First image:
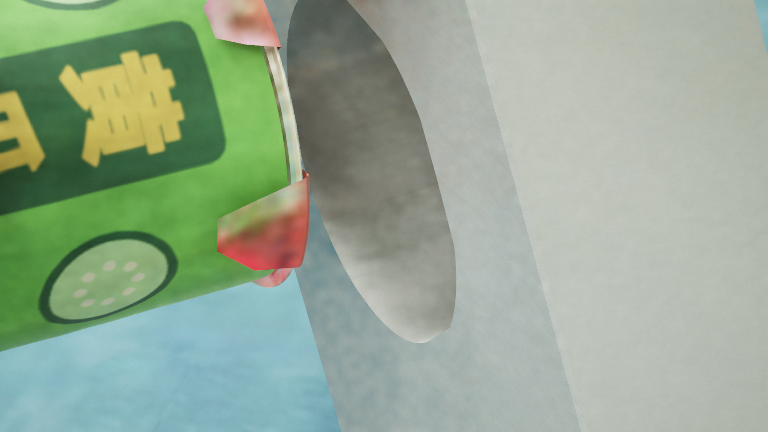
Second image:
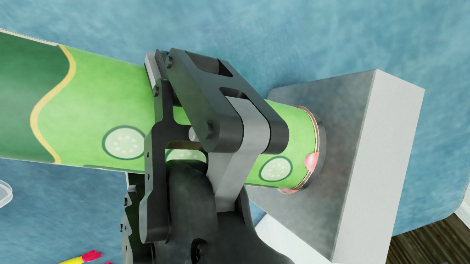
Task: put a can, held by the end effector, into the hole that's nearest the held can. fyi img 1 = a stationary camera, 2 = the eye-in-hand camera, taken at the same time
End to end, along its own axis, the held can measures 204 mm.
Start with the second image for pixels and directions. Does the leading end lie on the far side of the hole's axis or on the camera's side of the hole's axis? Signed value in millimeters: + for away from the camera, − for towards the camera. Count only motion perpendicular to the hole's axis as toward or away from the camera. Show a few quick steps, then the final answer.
The second image: leading end at (288, 149), hole at (298, 151)
The first image: leading end at (230, 105), hole at (365, 169)
Let g be the gap along the axis, d the offset away from the second image's camera, and s the offset downward in the second image
s ≈ 0.3 mm
In the second image it looks 7.6 mm out along the axis: 0.83 g + 0.56 d = 7.6
In the first image it looks -18.5 mm across the axis (down is positive): 0.99 d + 0.12 s = -18.5
Solving: g = 21.8 mm, d = -18.7 mm
Answer: -18.7
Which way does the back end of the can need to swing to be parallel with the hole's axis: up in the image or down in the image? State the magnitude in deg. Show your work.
Leading end at (288, 149)
50 mm back along its center line: (230, 138)
If it were straight, that would be at (230, 135)
The difference has a component of 3.2 px down in the image
At about 1.4 px/mm, that's 3.2 / 1.4 = 2.3 mm
Its back end leans asin(2.3 / 50) = 3° that way, so its leading end points up in the image
Answer: Up, 3°
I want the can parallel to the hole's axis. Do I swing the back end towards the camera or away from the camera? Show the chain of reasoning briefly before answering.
If it were straight, the can would be seen about 58° from end-on
It's seen about 54° from end-on
Its back end leans 58 - 54 = 4° towards the camera, so its leading end points away from the camera
Answer: Away
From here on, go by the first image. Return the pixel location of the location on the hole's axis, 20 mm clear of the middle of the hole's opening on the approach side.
(267, 200)
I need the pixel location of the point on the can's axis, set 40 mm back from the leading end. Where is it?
(15, 156)
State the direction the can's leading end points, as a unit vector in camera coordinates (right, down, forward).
[0.89, -0.24, 0.39]
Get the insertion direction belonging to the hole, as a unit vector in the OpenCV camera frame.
[0.89, -0.30, 0.33]
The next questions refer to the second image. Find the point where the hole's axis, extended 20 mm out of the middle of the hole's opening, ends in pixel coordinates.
(278, 146)
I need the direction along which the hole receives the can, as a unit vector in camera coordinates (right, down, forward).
[0.91, 0.23, 0.35]
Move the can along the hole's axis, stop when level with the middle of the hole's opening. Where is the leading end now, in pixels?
(311, 155)
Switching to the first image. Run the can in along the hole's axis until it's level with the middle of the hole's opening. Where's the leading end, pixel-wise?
(338, 72)
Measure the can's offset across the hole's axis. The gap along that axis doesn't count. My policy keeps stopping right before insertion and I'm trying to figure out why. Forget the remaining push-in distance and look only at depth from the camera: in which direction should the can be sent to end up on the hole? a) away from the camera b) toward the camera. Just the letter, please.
a
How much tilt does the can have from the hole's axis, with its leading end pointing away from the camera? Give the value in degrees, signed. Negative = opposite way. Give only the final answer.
3
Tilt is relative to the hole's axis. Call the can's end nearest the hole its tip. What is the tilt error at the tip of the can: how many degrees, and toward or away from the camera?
3° away from the camera
